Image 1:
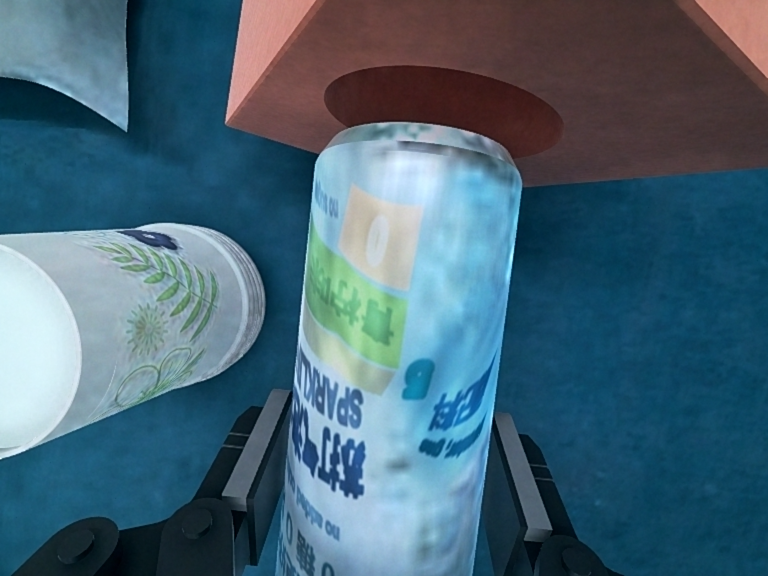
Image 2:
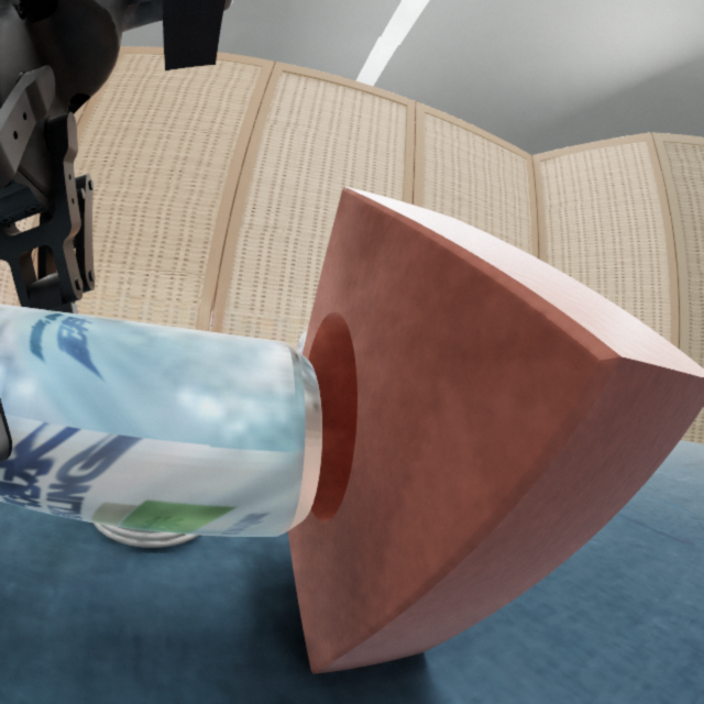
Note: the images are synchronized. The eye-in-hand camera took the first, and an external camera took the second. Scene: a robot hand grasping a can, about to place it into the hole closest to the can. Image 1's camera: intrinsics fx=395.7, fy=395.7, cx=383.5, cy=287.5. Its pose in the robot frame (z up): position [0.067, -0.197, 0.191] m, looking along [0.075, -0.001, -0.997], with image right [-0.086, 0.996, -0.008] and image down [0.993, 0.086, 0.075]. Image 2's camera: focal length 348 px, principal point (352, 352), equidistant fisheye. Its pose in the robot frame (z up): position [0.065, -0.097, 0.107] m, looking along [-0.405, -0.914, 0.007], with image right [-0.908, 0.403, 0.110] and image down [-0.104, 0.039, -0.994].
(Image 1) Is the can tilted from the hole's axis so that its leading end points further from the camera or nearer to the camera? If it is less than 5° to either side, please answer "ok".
ok
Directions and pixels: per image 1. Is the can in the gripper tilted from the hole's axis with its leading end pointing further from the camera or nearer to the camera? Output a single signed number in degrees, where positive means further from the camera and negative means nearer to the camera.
1
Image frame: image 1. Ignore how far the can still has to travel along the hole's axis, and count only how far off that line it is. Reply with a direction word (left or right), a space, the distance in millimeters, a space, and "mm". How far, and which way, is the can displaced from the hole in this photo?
left 4 mm
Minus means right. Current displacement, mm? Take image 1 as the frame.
4 mm
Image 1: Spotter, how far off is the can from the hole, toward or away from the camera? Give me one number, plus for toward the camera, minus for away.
-8 mm
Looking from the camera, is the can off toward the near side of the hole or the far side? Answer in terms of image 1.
Far side
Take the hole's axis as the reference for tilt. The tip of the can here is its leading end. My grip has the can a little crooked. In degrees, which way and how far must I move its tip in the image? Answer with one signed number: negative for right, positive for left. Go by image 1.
-4°
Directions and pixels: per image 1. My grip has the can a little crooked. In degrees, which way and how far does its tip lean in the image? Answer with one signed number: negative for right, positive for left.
4°
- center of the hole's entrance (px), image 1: (439, 125)
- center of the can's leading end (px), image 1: (419, 154)
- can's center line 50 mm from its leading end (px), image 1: (399, 335)
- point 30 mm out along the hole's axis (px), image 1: (417, 244)
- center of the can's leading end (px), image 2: (296, 439)
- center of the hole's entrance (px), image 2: (320, 416)
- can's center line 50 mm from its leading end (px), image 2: (120, 423)
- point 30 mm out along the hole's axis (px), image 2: (211, 407)
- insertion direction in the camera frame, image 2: [0.94, 0.11, 0.32]
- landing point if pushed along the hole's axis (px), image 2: (315, 440)
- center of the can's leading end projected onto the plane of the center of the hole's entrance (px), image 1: (423, 133)
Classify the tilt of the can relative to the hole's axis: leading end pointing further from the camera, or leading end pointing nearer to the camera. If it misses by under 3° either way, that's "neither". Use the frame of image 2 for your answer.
further
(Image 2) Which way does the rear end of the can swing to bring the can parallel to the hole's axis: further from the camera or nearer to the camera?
further
